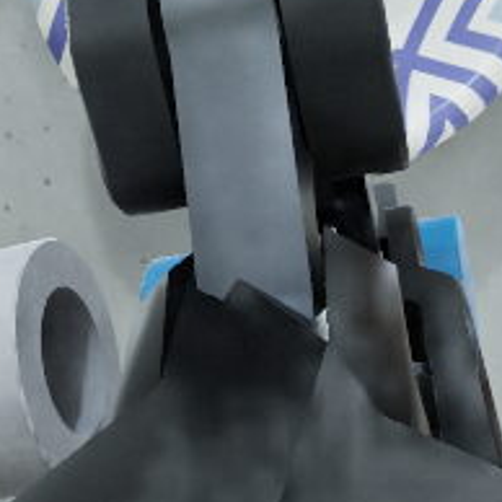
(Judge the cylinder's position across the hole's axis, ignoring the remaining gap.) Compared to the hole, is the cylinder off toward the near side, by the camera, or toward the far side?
Toward the far side, 4 mm.
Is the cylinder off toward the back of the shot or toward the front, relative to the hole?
Toward the back
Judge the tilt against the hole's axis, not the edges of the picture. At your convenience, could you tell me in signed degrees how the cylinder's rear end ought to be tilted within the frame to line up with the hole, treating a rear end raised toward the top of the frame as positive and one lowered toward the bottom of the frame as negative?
+4°
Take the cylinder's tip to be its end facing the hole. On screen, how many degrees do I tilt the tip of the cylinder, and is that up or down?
4°, down
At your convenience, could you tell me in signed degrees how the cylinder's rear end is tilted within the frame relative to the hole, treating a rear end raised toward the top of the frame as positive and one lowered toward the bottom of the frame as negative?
-4°
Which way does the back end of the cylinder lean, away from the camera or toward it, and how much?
Toward the camera, 5 degrees.
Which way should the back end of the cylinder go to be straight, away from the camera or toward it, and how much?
Away from the camera, 5 degrees.
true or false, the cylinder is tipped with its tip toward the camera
false
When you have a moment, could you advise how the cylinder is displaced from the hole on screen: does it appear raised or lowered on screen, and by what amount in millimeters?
Raised, 4 mm
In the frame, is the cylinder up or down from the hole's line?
It's up from the line in the frame.
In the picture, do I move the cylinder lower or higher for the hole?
Move it lower in the picture.
